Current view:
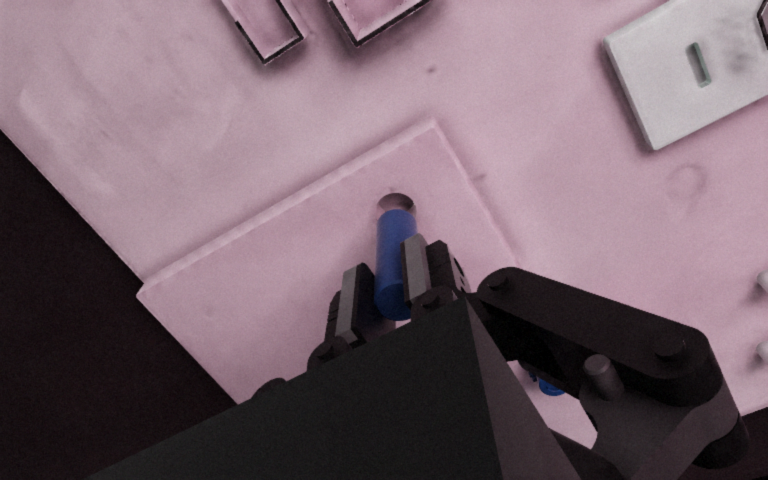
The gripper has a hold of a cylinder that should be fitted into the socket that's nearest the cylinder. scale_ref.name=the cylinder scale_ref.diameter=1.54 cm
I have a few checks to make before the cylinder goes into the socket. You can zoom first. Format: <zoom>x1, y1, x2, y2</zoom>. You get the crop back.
<zoom>320, 160, 490, 330</zoom>
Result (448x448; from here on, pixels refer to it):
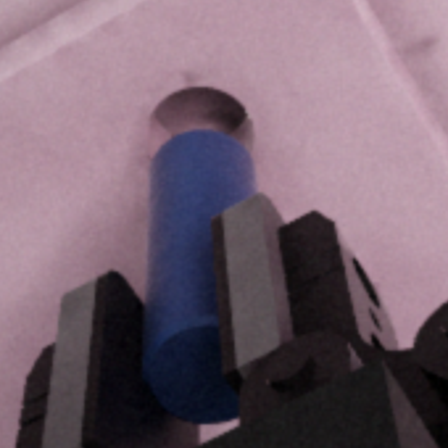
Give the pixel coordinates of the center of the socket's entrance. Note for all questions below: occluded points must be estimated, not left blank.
(200, 136)
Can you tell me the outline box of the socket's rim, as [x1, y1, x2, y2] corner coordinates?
[147, 87, 253, 183]
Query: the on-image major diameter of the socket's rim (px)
106 px
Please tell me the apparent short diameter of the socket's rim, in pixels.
95 px
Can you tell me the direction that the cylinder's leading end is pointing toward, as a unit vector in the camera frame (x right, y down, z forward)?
[0.00, -0.49, 0.87]
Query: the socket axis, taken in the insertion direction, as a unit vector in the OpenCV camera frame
[0.02, -0.48, 0.88]
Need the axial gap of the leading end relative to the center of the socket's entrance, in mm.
16.2 mm
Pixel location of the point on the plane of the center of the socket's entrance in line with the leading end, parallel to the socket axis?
(202, 125)
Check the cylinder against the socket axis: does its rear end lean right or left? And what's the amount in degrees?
Right, 1°
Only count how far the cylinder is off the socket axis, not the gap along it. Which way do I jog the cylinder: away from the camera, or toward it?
away
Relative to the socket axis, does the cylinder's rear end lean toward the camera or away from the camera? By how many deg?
Away, 1°
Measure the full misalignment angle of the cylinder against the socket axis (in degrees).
1°
